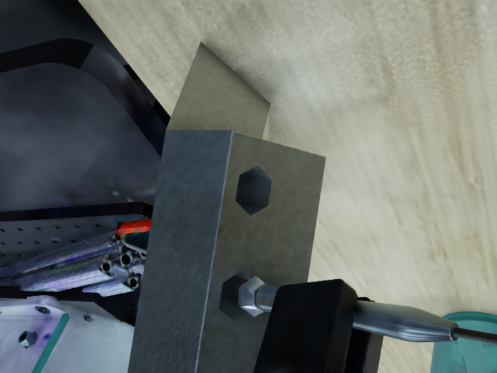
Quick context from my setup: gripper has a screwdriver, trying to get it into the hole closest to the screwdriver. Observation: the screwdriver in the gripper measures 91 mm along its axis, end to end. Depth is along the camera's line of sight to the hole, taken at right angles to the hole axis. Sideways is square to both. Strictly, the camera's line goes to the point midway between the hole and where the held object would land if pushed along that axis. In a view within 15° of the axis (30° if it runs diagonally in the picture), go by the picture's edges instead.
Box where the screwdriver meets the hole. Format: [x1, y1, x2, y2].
[190, 240, 310, 360]
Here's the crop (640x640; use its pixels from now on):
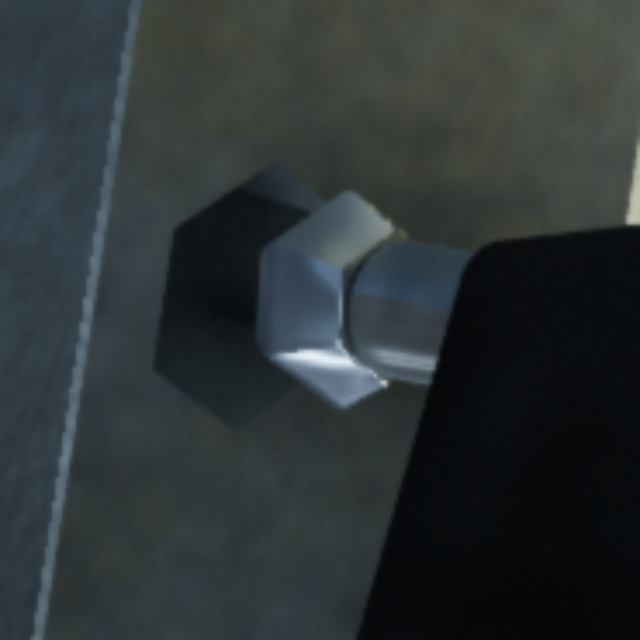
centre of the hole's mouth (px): (256,295)
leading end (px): (311,293)
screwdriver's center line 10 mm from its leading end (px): (422,313)
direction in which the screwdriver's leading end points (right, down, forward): [-0.62, 0.06, 0.78]

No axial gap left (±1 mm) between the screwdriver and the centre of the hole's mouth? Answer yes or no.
no
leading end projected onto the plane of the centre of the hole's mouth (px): (234,265)

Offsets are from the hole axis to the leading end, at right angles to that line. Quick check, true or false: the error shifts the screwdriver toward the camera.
True

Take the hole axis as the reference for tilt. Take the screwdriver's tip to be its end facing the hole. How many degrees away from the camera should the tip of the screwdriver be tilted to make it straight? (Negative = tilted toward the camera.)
-8.0°

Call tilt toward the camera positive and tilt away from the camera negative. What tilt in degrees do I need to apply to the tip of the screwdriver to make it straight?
+8.0°

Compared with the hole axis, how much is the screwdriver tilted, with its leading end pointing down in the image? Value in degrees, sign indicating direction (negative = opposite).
5.9

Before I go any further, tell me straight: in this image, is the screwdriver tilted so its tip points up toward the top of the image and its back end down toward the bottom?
No

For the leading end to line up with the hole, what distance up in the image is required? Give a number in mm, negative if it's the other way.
-1

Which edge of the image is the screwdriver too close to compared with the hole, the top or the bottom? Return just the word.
top
